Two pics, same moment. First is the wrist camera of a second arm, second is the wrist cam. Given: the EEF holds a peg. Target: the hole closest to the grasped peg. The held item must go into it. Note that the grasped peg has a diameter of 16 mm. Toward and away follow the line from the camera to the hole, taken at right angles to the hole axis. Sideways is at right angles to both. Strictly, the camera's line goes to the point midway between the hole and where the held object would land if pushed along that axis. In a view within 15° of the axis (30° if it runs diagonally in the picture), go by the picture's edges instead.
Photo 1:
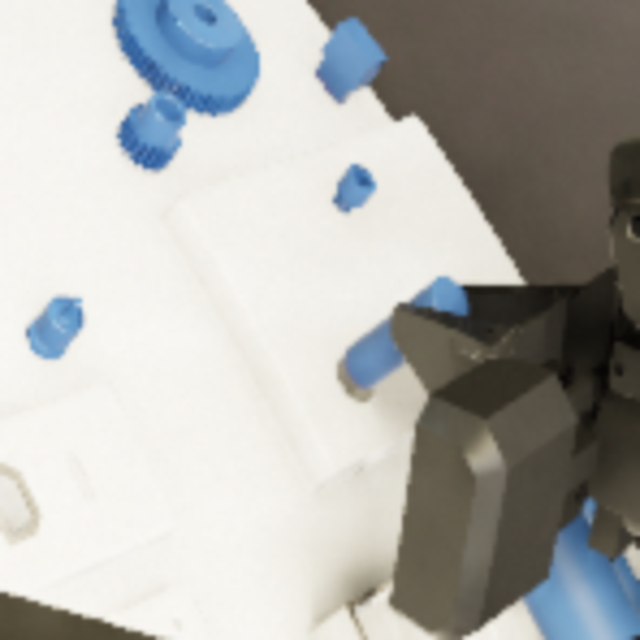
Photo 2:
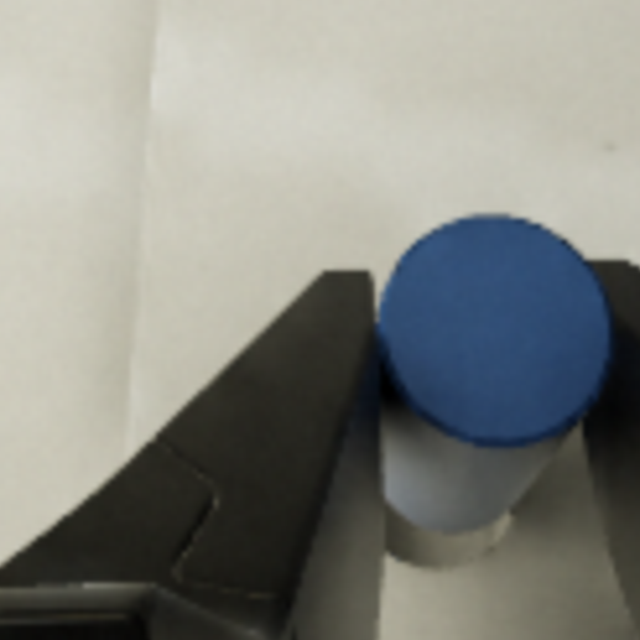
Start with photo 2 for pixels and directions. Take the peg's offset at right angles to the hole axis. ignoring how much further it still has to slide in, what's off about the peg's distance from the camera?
it's too far
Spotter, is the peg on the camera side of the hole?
No
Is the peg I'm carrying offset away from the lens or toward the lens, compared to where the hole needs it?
It's offset away from the lens.
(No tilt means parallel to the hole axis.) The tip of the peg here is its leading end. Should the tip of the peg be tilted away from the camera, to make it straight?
No
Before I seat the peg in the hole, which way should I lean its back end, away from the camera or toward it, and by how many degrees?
Away from the camera, by 8 degrees.
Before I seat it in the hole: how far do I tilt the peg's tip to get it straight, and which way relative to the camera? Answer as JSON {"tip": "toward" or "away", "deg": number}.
{"tip": "toward", "deg": 8}
